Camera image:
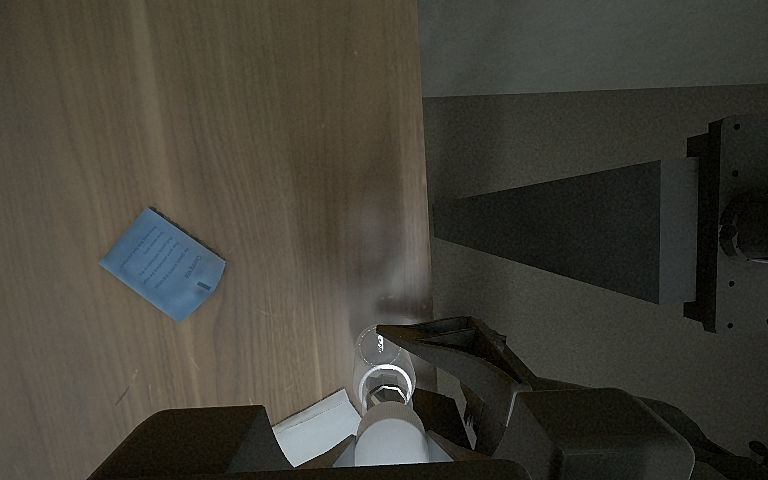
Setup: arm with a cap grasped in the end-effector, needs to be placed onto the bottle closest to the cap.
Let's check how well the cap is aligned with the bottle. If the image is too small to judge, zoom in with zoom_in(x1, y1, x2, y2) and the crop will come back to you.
zoom_in(290, 310, 460, 480)
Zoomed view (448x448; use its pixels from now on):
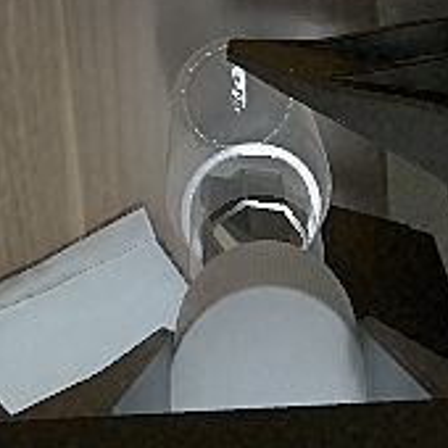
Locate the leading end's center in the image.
[266, 338]
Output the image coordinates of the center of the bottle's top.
[255, 250]
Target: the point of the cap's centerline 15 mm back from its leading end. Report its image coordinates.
[268, 386]
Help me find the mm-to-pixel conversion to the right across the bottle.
4.2
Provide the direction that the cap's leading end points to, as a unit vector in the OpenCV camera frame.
[0.00, 0.15, 0.99]
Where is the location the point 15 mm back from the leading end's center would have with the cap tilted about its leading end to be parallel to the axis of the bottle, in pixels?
[273, 406]
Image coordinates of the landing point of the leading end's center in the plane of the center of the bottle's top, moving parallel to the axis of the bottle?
[256, 250]
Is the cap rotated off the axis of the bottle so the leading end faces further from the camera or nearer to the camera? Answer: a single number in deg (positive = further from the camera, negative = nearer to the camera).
14
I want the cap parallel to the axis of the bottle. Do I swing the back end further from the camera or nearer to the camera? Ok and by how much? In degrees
Further, 14 degrees
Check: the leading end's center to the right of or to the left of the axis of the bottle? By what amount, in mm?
Right, 0.1 mm
